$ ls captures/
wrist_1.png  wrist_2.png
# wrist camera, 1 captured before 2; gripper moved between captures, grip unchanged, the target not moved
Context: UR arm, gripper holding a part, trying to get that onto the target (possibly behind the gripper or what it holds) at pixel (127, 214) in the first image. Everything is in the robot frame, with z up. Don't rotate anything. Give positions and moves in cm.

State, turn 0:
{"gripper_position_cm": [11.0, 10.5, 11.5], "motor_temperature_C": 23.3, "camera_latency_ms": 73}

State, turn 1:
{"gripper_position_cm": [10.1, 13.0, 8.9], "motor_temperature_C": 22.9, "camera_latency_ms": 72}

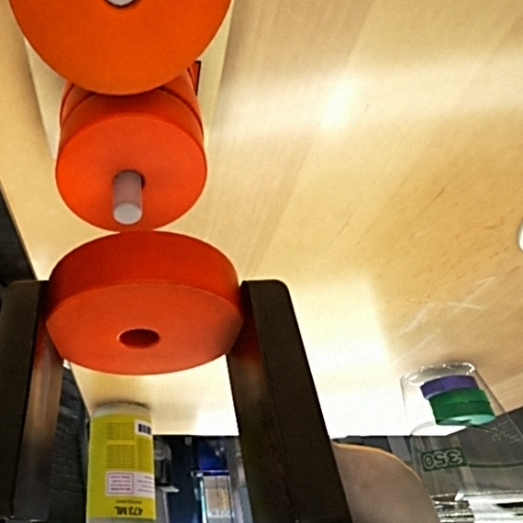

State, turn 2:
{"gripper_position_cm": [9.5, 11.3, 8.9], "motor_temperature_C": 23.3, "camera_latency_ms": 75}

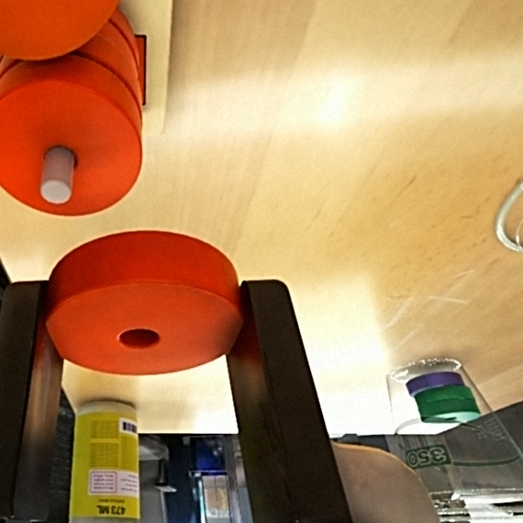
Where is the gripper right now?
[9.5, 11.3, 8.9]
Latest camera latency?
75 ms
